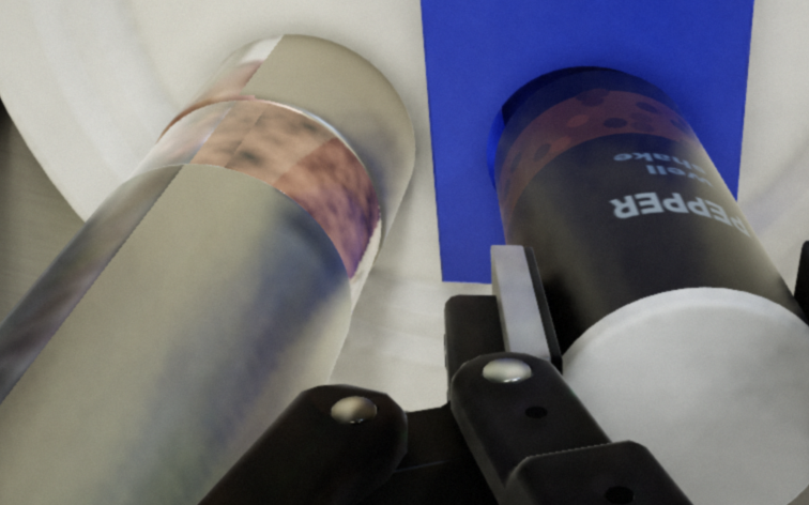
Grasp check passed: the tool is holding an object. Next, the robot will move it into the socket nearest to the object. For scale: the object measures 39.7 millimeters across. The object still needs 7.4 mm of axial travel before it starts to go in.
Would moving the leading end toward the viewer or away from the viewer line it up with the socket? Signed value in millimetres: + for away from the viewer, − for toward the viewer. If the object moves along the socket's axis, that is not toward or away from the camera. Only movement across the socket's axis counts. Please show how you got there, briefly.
Leading end at (593, 164), socket at (587, 160)
Gap along the axis ≈ 7.4 mm
Pushed straight in, it lands at (596, 146)
Its miss has a component of 14.8 px toward the viewer
Scale that way ≈ 4.28 px/mm
Offset = 14.8 / 4.28 = 3.5 mm
Answer: 3.5

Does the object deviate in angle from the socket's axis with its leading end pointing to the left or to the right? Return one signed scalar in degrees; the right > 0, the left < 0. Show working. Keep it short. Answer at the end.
Leading end at (593, 164)
50 mm back along its center line: (640, 289)
If it were straight, that would be at (572, 313)
The difference has a component of 63.1 px to the right
At about 6.28 px/mm, that's 63.1 / 6.28 = 10.0 mm
Its tail end leans asin(10.0 / 50) = 12° that way, so its leading end points to the left
Answer: -12

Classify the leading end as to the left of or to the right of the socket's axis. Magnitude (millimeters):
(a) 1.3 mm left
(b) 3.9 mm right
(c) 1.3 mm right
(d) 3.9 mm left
c

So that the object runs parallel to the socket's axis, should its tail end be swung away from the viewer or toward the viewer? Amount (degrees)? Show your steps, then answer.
Leading end at (593, 164)
50 mm back along its center line: (640, 289)
If it were straight, that would be at (572, 313)
The difference has a component of 28.7 px toward the viewer
At about 5.02 px/mm, that's 28.7 / 5.02 = 5.7 mm
Its tail end leans asin(5.7 / 50) = 7° that way, so its leading end points away from the viewer
Answer: Away, 7°

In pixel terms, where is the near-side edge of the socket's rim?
(601, 66)

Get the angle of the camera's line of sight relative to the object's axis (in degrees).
25°

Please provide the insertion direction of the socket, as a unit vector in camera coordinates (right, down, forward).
[0.18, -0.53, 0.83]

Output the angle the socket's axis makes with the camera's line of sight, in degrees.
29°

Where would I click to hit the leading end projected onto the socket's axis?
(585, 178)
